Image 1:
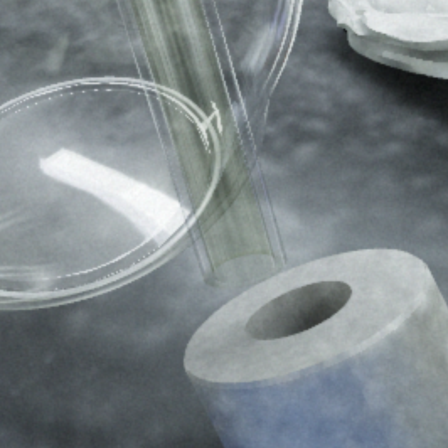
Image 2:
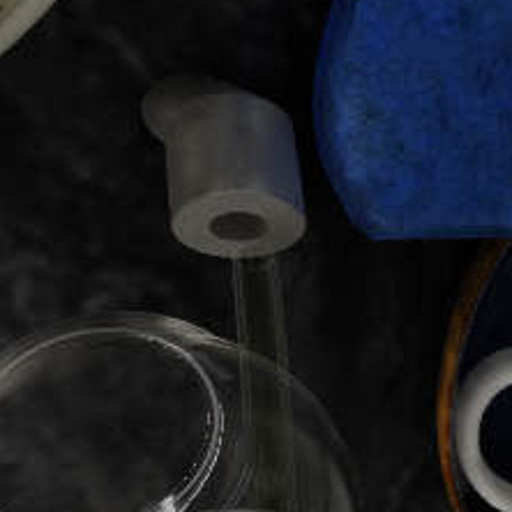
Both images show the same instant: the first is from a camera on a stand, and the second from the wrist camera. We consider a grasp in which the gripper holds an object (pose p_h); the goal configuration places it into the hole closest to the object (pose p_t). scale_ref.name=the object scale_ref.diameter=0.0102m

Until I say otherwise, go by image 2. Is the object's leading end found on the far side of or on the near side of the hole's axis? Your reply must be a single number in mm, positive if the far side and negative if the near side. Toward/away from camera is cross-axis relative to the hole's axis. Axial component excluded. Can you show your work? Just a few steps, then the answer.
Image 2: leading end at (253, 256), hole at (238, 227)
Image 1: leading end at (244, 269), hole at (296, 309)
Let g be the gap along the axis, d the offset away from image 2's camera, and s the offset to the right in image 2
s ≈ 2.8 mm
In image 2 it looks 7.3 mm out along the axis: 0.84 g + 0.54 d = 7.3
In image 1 it looks -3.4 mm across the axis (right is positive): -0.82 d - 0.58 s = -3.4
Solving: g = 7.3 mm, d = 2.2 mm
Final answer: 2.2
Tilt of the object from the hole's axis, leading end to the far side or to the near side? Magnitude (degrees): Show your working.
If it were straight, the object would be seen about 59° from end-on
It's seen about 47° from end-on
Its tail end leans 59 - 47 = 12° to the near side, so its leading end points to the far side
Final answer: far side, 12°
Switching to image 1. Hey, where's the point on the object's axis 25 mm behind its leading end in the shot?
(185, 69)
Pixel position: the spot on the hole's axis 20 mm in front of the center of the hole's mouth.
(222, 161)
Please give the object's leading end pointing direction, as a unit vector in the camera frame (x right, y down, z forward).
[0.31, 0.94, 0.17]
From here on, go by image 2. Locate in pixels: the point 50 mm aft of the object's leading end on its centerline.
(268, 428)
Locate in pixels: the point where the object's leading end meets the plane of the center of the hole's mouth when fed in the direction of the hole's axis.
(251, 231)
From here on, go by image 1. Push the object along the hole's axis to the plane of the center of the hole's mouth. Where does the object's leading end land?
(271, 323)
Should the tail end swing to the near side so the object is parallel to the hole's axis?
no
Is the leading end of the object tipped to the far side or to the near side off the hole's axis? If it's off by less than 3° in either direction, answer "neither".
far side
